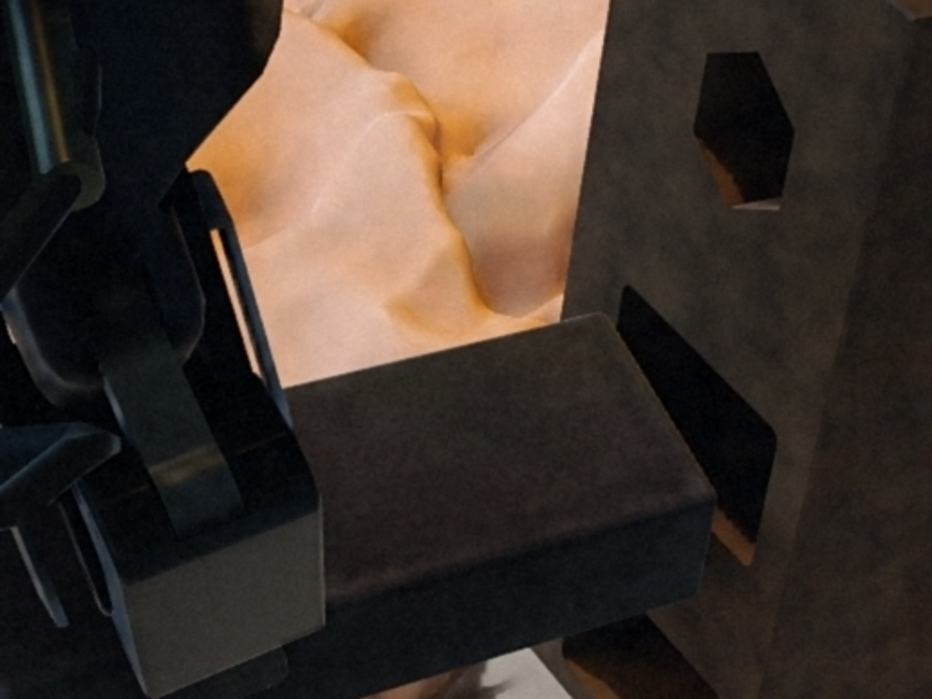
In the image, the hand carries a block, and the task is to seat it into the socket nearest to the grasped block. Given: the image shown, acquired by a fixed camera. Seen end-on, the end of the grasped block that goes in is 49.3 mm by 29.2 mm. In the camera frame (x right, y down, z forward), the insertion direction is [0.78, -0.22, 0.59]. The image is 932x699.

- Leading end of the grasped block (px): (654, 452)
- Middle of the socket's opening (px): (686, 423)
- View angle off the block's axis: 67.9°
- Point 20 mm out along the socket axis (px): (592, 447)
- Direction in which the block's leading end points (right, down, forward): [0.85, -0.24, 0.46]
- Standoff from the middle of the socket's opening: 4.0 mm
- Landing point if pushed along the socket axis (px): (673, 447)
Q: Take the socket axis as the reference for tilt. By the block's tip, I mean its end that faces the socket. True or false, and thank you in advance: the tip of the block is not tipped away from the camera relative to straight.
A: True
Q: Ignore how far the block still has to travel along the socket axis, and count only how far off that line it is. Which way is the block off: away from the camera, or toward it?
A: away
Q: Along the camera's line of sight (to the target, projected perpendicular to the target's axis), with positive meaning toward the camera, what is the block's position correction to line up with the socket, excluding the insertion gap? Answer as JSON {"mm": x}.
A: {"mm": 6.8}
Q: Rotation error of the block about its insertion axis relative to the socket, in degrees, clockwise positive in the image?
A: +9.1
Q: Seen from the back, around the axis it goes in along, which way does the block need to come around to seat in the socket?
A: Counterclockwise
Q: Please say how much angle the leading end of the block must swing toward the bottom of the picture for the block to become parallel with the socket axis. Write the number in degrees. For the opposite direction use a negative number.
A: 0.3
